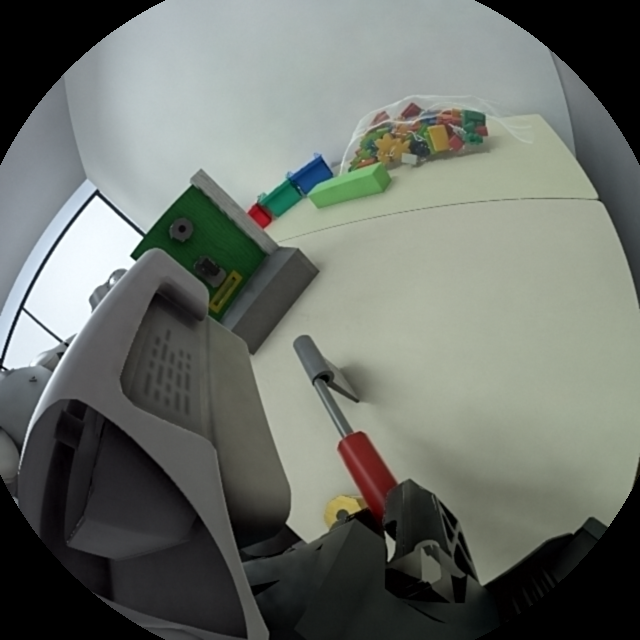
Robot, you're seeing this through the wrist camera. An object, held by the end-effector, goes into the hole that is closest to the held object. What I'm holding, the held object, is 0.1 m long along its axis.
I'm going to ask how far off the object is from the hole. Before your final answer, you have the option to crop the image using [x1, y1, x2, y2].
[260, 340, 360, 440]
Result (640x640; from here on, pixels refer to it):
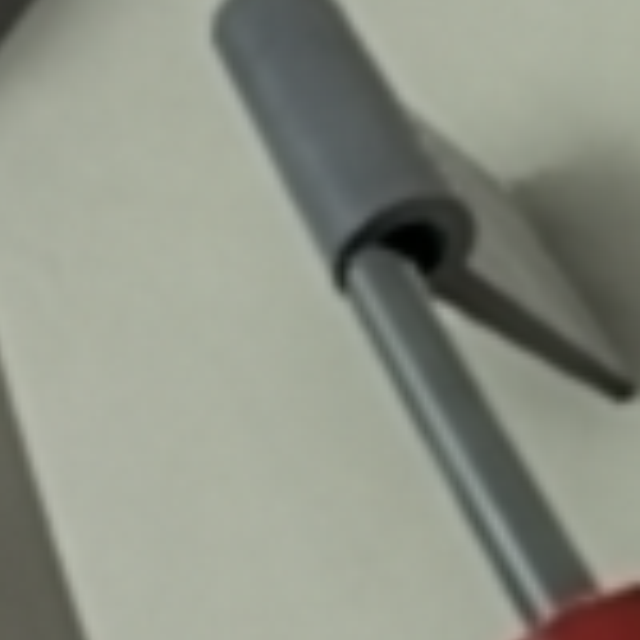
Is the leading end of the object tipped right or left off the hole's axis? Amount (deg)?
0.2° left
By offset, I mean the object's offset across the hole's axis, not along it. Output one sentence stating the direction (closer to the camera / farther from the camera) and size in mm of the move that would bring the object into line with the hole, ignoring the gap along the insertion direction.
Move it 2.5 mm farther from the camera.
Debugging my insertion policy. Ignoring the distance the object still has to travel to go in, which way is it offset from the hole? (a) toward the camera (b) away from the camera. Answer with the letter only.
a
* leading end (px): (367, 261)
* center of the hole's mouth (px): (406, 254)
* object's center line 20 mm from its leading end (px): (443, 397)
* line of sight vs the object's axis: 49.0°
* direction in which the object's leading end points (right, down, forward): [-0.37, -0.48, 0.80]
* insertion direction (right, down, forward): [-0.37, -0.48, 0.80]
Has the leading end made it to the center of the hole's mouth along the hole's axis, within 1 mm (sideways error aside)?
yes
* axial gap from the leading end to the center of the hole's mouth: 0.3 mm
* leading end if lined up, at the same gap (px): (407, 256)
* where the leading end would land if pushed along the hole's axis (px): (366, 258)
